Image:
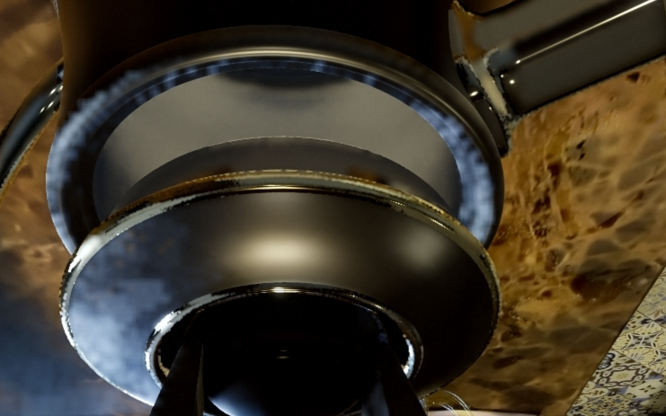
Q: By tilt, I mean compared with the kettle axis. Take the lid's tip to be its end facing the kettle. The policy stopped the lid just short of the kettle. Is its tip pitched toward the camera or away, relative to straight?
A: Its tip is pitched away from the camera.
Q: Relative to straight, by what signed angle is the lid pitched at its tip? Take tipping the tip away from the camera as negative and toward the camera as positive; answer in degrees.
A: -2°
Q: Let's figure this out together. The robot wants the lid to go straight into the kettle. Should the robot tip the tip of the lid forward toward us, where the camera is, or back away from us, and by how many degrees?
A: Forward toward us, 2 degrees.
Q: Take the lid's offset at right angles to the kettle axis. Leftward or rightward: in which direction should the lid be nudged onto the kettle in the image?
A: Leftward
